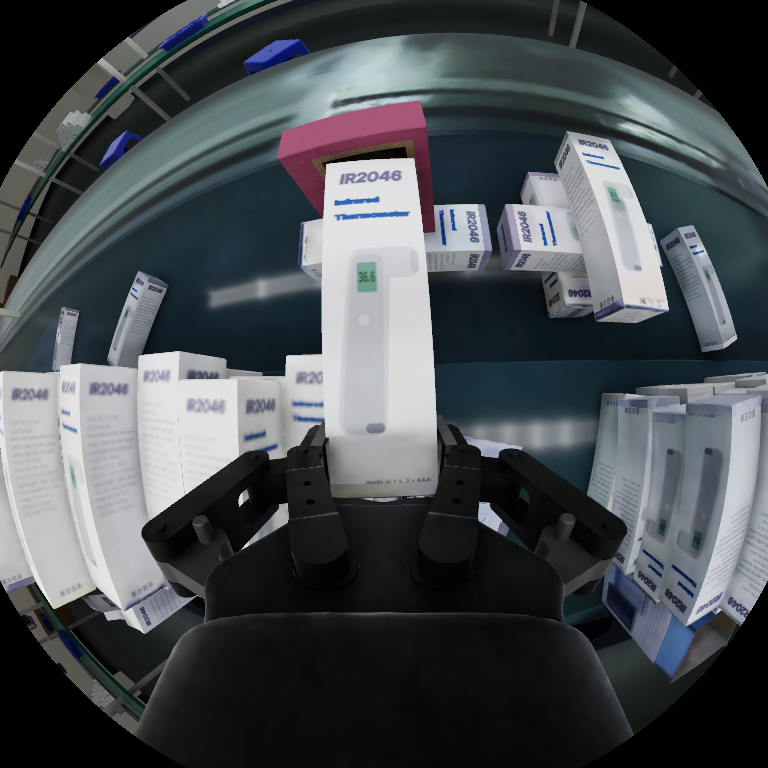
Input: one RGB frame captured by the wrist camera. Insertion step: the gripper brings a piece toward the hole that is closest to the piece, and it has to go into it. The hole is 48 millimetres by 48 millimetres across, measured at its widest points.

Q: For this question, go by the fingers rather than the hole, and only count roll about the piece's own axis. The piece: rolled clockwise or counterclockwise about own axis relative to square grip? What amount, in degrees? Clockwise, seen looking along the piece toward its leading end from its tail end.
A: Counterclockwise, 1°
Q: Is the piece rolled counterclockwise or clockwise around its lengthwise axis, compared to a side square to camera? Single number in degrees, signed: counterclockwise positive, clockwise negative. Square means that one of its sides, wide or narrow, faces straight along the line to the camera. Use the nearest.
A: +2
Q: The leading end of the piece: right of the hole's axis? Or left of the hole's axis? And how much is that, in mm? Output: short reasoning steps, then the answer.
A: Leading end at (372, 184), hole at (371, 178)
Gap along the axis ≈ 6.9 mm
Pushed straight in, it lands at (372, 176)
Its miss has a component of 0.4 px right
Scale that way ≈ 1.63 px/mm
Offset = 0.4 / 1.63 = 0.2 mm
Final answer: Right, 0.2 mm
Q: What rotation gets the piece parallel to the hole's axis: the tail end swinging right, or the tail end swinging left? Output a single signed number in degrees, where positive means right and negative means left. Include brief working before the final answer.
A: Leading end at (372, 184)
50 mm back along its center line: (375, 253)
If it were straight, that would be at (376, 253)
The difference has a component of 1.4 px left
At about 1.86 px/mm, that's 1.4 / 1.86 = 0.8 mm
Its tail end leans asin(0.8 / 50) = 1° that way, so its leading end points right
Final answer: +1
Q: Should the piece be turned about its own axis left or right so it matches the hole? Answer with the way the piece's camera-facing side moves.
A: Left
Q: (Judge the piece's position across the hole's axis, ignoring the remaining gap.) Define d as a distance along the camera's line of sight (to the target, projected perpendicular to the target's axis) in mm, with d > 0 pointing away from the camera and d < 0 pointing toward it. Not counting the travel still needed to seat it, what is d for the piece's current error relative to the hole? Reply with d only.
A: -1.9
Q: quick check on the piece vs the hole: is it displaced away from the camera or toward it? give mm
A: toward the camera, 1.9 mm
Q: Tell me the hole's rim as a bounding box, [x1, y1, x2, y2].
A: [321, 146, 414, 205]
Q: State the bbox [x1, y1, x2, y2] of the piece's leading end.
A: [326, 157, 413, 208]
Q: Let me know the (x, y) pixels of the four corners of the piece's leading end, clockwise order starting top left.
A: (326, 163), (413, 157), (409, 204), (339, 208)
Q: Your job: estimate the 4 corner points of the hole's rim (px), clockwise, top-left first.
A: (321, 162), (405, 146), (414, 195), (345, 205)
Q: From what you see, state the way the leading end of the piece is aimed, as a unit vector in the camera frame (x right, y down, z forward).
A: [-0.04, -1.00, 0.03]
